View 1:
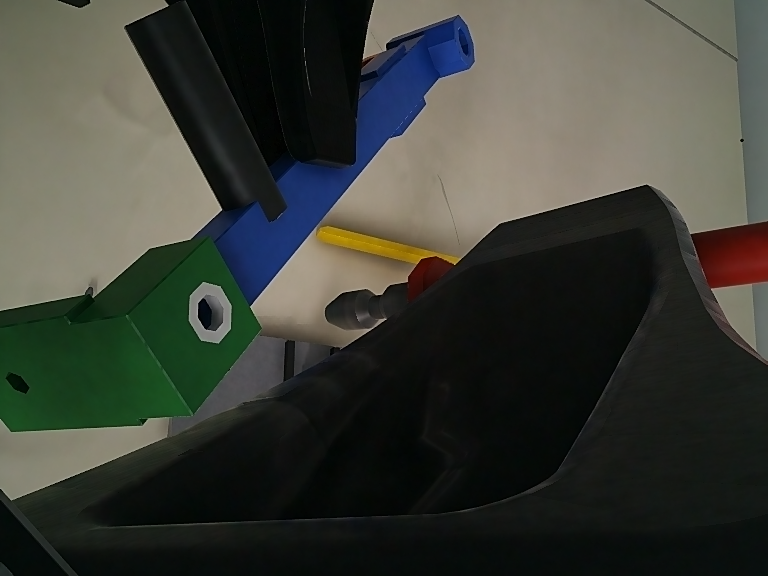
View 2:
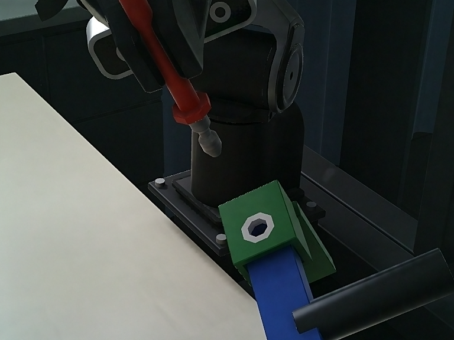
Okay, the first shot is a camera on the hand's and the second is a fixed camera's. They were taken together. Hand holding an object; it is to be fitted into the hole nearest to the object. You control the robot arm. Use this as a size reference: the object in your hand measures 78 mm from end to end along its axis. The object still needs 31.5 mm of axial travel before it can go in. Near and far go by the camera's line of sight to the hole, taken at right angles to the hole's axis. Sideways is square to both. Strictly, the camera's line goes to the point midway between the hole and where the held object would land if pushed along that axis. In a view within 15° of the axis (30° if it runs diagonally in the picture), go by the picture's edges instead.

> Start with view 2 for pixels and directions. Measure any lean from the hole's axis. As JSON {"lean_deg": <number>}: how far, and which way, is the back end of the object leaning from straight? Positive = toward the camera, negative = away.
{"lean_deg": -4}

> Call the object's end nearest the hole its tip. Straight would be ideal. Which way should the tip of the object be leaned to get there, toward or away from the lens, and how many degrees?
Away from the lens, 4°

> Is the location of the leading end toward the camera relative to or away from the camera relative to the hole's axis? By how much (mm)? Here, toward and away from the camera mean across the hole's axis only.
Away, 7.0 mm

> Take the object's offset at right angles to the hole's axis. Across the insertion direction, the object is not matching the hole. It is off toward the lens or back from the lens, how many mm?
Back from the lens, 7.0 mm.

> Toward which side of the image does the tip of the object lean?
Left
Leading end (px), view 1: (330, 314)
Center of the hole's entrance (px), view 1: (210, 312)
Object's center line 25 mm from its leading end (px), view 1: (468, 294)
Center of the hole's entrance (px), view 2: (257, 227)
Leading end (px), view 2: (216, 153)
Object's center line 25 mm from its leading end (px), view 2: (184, 95)
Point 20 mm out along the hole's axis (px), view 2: (233, 193)
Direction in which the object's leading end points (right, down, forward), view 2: [0.36, 0.66, 0.66]
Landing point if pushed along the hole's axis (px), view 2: (255, 209)
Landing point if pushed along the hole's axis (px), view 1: (185, 332)

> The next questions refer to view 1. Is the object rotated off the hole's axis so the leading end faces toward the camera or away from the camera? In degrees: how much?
Away, 6°

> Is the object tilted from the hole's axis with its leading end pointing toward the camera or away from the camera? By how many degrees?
Away, 6°
